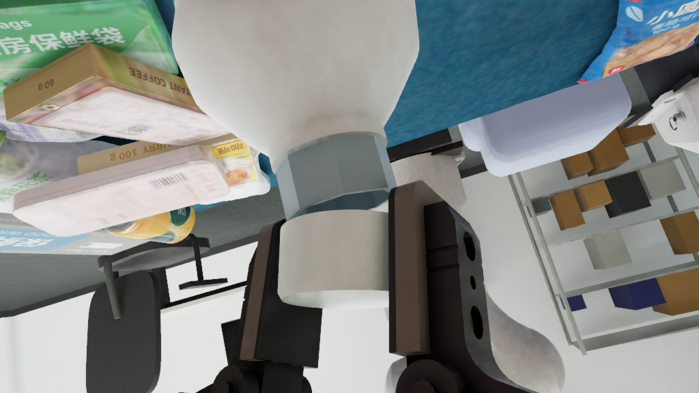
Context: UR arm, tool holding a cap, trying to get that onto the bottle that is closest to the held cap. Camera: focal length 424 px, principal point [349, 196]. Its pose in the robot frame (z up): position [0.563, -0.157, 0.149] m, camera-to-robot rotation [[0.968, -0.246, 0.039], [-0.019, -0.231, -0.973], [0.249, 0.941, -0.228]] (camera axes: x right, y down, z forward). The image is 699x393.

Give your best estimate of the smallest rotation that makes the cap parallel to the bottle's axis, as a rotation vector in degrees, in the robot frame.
[8, 14, 0]

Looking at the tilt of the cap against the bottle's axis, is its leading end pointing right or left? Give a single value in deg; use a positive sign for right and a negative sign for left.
14

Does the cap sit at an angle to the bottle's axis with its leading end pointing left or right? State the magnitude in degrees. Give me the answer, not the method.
Right, 14 deg

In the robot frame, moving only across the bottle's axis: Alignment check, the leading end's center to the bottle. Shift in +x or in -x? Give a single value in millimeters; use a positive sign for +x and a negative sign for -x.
-0.1

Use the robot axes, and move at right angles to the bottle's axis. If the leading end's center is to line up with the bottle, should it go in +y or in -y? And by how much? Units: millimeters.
+y, 0.8 mm

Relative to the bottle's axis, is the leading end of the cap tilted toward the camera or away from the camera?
Away

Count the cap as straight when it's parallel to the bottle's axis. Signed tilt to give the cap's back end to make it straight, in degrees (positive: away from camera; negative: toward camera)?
+9°

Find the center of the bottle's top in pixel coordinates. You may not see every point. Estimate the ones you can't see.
[343, 207]

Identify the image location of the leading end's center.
[350, 232]

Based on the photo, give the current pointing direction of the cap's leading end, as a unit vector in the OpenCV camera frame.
[-0.01, -0.93, 0.36]

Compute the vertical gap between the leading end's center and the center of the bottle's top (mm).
6.7 mm

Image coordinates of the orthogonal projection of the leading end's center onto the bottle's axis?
[349, 232]

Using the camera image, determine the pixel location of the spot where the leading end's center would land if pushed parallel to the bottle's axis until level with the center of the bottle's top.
[343, 208]

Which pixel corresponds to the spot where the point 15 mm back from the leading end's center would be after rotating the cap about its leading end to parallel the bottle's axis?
[364, 289]
